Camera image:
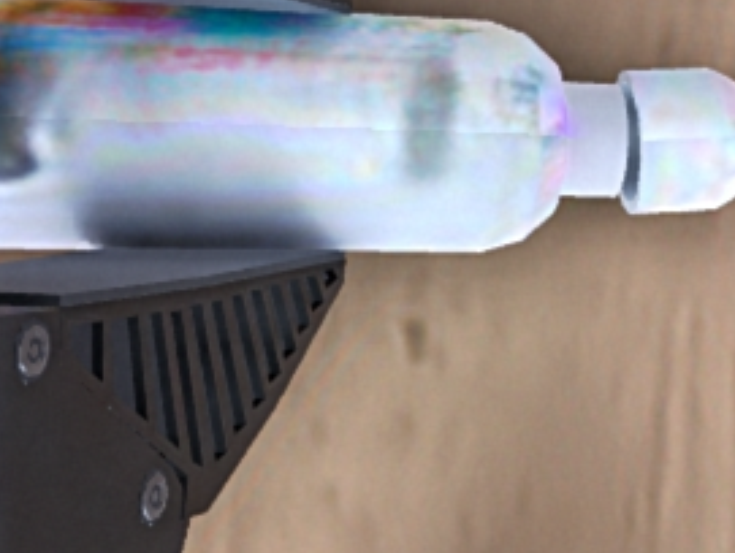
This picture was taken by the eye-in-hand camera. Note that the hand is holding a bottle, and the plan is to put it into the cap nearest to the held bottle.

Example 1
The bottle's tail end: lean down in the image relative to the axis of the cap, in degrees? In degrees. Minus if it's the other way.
-4

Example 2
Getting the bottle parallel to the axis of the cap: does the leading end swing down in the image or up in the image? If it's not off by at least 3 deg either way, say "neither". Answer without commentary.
up

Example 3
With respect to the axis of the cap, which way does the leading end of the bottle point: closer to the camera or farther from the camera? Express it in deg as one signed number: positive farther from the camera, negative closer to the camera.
+1
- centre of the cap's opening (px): [626, 142]
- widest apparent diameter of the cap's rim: 121 px
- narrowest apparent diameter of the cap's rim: 26 px
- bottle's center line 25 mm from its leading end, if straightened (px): [430, 148]
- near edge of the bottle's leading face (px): [627, 139]
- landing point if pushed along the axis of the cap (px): [626, 139]

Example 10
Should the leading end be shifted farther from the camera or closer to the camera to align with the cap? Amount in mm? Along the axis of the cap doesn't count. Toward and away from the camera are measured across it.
0.1 mm closer

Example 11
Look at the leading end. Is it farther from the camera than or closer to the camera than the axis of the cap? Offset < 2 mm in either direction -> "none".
none
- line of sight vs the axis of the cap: 78 deg

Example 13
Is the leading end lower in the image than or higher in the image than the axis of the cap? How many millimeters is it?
0.3 mm higher
